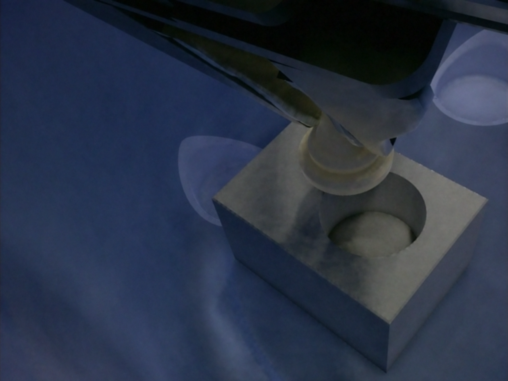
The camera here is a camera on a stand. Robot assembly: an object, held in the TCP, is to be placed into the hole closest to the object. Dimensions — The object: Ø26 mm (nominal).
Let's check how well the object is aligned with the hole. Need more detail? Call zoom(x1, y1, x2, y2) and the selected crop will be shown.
zoom(170, 0, 460, 290)
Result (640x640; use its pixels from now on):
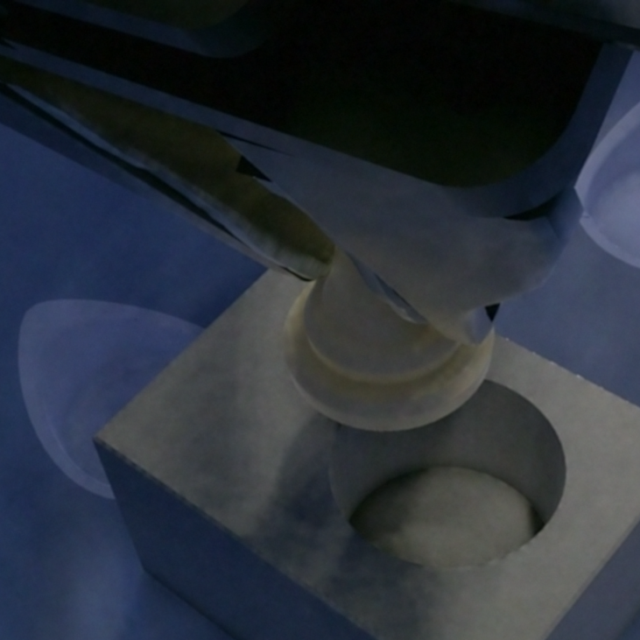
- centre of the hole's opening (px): (445, 465)
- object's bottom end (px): (387, 348)
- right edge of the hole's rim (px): (566, 462)
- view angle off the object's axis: 38°
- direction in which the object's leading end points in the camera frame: [0.17, 0.57, 0.80]
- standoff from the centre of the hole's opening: 16 mm
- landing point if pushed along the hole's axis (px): (391, 421)
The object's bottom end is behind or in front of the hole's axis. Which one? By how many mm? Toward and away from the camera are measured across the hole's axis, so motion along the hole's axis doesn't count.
behind, 7 mm
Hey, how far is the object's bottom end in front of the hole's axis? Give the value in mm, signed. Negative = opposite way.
-7
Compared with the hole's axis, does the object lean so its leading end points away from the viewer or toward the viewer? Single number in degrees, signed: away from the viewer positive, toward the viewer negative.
1
